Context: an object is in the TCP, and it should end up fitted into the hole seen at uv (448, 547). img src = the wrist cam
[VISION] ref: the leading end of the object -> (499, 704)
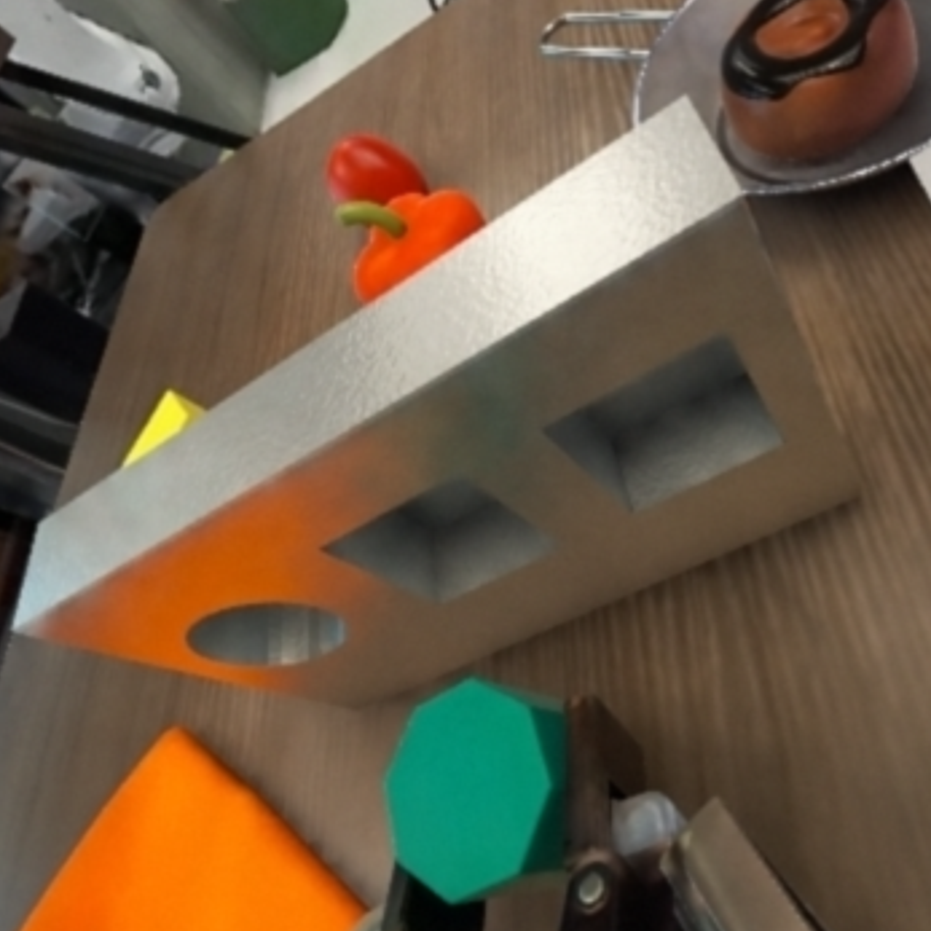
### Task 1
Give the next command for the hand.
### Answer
Swing the object's tail end 6° left, pivoting on its leading end. Move the object 6.6 mm left and 19.7 mm toward the camera. Then slide it straight in.
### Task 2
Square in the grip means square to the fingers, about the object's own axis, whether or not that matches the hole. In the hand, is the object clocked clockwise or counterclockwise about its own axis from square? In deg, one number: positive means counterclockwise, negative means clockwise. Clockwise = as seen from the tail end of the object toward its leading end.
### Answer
+2
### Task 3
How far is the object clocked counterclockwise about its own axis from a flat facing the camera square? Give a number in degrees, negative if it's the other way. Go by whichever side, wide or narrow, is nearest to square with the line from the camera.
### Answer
+31
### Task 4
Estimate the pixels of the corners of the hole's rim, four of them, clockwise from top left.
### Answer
(316, 549), (459, 472), (564, 546), (440, 604)
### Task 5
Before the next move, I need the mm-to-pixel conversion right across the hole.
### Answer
4.5
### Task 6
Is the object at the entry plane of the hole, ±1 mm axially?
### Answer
no
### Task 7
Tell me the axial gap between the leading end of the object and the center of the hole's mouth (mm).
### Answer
30.8 mm
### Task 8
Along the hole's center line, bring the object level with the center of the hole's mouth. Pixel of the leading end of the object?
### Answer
(481, 583)
